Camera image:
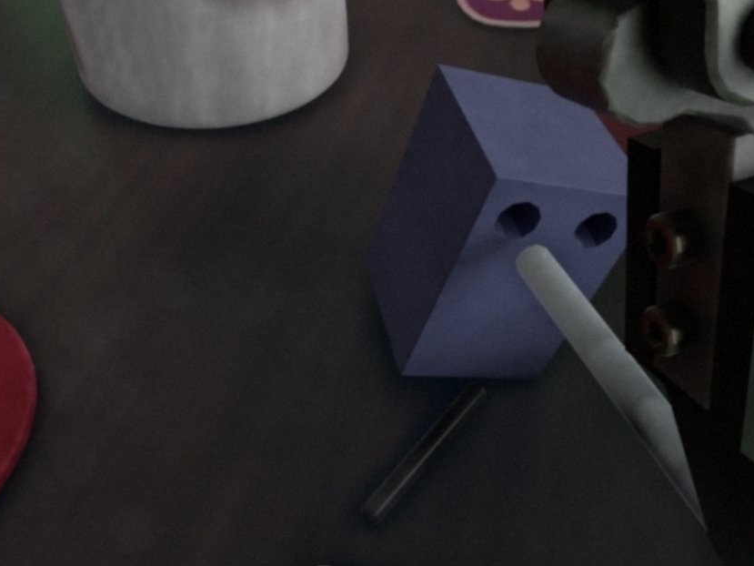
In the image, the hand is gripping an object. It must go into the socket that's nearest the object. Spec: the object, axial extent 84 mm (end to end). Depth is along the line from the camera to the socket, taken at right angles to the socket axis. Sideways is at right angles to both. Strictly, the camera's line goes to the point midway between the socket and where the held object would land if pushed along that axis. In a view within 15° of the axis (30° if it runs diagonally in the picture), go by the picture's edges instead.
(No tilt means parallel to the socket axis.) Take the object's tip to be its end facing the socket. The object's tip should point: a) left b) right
b

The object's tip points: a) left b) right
a

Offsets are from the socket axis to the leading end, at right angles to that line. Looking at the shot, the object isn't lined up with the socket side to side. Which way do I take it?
Right

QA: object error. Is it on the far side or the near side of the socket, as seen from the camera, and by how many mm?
Far side, 1.3 mm
